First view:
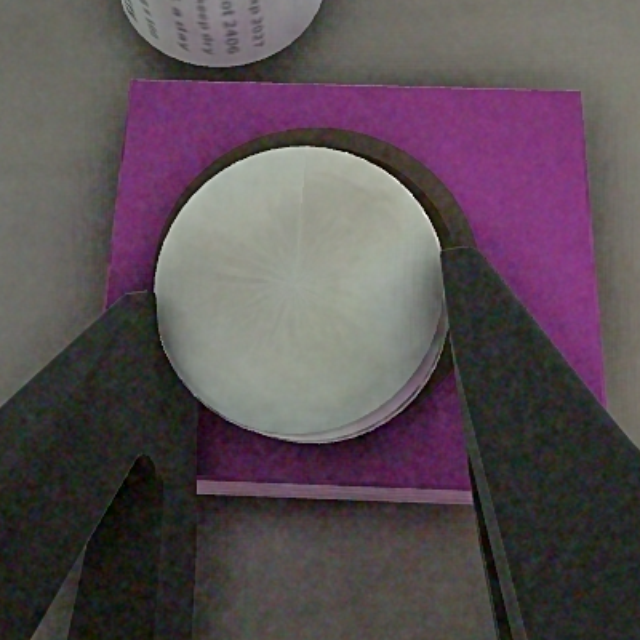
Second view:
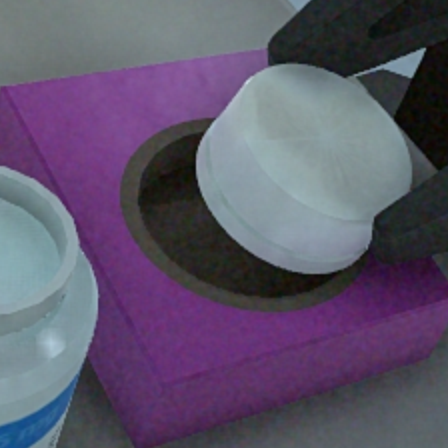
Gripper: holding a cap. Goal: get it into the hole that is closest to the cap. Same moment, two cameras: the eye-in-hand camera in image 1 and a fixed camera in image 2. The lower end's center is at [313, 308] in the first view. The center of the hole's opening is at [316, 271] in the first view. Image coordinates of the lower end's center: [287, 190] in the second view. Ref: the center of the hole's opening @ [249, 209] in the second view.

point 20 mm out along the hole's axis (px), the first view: [319, 190]
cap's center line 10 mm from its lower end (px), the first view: [297, 289]
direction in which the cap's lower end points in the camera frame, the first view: [0.17, 0.19, 0.97]
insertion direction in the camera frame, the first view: [0.02, 0.33, 0.94]
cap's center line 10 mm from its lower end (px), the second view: [321, 147]
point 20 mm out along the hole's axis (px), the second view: [290, 108]
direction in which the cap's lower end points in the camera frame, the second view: [-0.55, 0.62, 0.56]
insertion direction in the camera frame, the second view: [-0.37, 0.72, 0.59]
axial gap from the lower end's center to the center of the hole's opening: 2.9 mm
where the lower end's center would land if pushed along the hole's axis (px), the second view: [281, 203]
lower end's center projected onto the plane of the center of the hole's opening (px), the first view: [313, 316]
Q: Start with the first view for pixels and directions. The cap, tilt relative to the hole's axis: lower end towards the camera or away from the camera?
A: away
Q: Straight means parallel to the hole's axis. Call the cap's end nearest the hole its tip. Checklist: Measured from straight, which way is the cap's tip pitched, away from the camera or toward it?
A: The tip is pitched 8° away from the camera.
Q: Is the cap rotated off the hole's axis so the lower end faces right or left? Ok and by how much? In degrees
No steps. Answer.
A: 8 deg right
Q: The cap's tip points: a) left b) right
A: b
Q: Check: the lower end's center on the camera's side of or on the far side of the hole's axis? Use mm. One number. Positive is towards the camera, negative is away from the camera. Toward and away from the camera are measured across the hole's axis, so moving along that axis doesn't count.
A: 5.1
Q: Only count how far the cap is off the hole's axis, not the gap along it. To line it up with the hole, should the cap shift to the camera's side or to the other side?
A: the other side
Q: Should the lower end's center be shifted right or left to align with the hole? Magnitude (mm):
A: 0.2 mm right
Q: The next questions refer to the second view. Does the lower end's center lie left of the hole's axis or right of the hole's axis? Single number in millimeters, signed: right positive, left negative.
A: 3.8
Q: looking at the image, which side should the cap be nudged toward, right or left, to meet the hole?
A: left
